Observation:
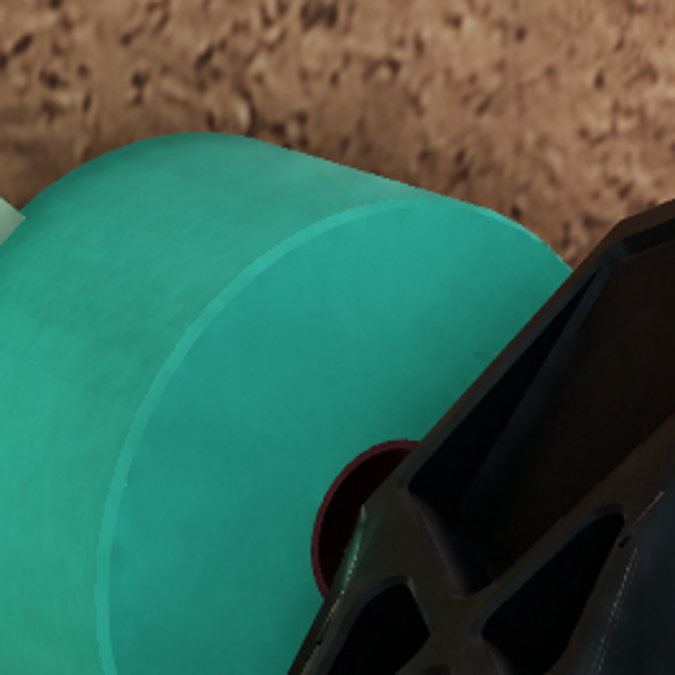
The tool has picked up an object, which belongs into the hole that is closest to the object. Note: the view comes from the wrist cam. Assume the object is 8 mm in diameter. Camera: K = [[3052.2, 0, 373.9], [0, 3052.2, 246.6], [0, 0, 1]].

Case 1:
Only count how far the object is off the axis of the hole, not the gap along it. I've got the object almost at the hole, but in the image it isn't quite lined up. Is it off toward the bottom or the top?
top
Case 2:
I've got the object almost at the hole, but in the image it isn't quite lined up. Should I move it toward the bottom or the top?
bottom
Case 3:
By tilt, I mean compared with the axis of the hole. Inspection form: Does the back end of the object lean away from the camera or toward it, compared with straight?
The back end leans 10° toward the camera.
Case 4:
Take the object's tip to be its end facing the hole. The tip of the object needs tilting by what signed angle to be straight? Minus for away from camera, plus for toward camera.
+10°
